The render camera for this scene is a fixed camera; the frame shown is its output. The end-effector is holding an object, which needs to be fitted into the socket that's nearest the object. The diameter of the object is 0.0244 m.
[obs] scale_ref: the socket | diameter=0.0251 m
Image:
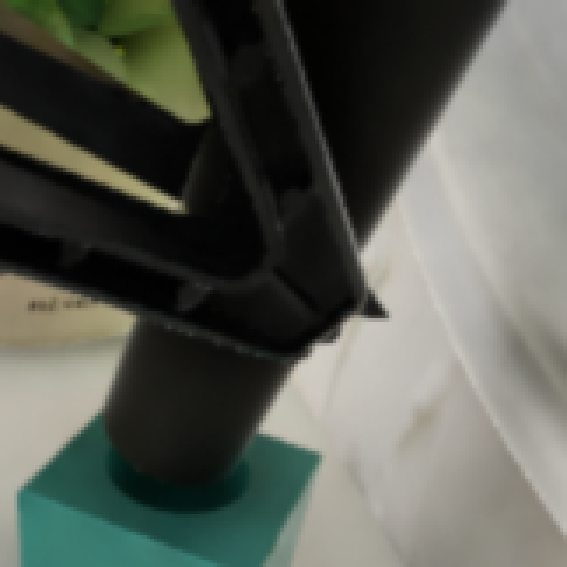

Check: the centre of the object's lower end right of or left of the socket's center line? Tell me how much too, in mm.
2.0 mm left
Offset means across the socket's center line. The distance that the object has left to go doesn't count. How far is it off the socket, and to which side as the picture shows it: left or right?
2.0 mm to the left
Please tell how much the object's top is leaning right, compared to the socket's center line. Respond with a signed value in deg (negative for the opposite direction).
15
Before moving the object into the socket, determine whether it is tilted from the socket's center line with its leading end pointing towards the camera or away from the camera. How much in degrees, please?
5° away
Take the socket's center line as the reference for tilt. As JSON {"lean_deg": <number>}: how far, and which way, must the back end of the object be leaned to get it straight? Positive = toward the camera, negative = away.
{"lean_deg": -5}
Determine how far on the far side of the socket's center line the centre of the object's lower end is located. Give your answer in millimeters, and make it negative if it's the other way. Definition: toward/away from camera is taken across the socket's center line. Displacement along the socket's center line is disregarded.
0.6
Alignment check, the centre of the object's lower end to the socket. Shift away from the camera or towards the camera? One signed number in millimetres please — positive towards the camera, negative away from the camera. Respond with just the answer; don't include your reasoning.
0.6
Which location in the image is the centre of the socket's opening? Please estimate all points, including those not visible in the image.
(178, 466)
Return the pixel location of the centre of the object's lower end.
(170, 434)
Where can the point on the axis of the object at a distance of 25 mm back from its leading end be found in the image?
(230, 310)
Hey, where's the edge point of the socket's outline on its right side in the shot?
(250, 476)
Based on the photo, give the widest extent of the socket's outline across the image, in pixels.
145
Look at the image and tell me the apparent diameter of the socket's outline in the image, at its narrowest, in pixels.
87
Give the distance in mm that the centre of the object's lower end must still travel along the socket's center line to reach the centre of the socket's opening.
5.9 mm
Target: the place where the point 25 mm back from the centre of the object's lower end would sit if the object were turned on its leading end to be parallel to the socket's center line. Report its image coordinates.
(188, 292)
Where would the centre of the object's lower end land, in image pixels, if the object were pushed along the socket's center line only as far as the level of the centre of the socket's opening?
(167, 463)
